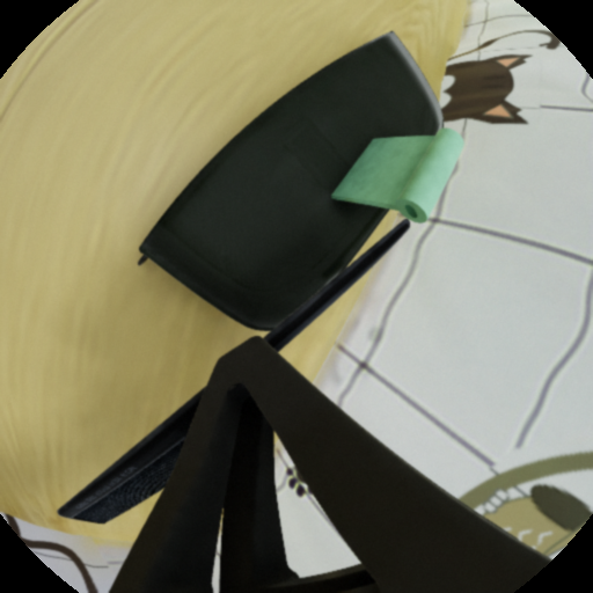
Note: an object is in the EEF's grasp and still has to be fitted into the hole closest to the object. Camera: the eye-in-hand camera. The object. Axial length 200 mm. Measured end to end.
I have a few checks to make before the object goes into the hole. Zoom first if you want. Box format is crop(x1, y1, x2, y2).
crop(340, 160, 480, 300)
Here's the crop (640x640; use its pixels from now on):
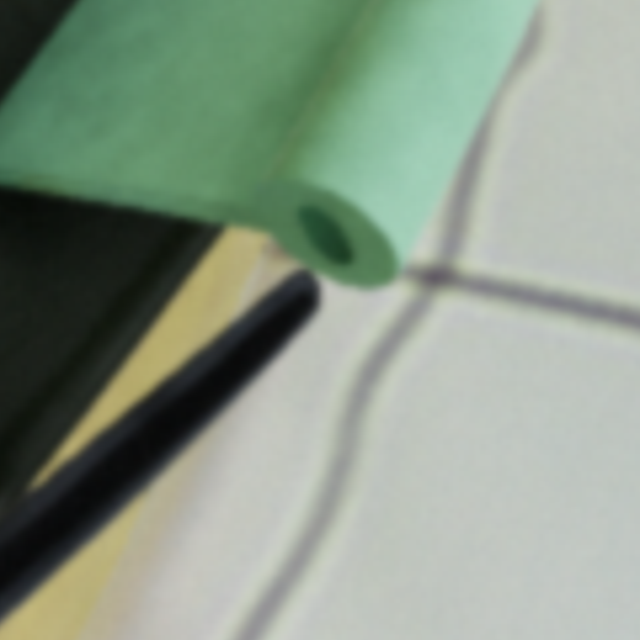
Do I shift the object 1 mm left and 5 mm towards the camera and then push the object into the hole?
No. That move goes the wrong way. Swing the object's back end 13° right and 13° away from the camera, pivoting on its leading end. Shift the object 1 mm left and 5 mm away from the camera. Then push it straight in.
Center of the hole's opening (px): (325, 236)
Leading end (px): (315, 285)
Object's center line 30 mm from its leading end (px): (41, 527)
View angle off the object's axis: 51°
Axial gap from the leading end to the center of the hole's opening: 7 mm
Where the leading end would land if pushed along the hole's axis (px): (353, 218)
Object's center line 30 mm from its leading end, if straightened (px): (109, 616)
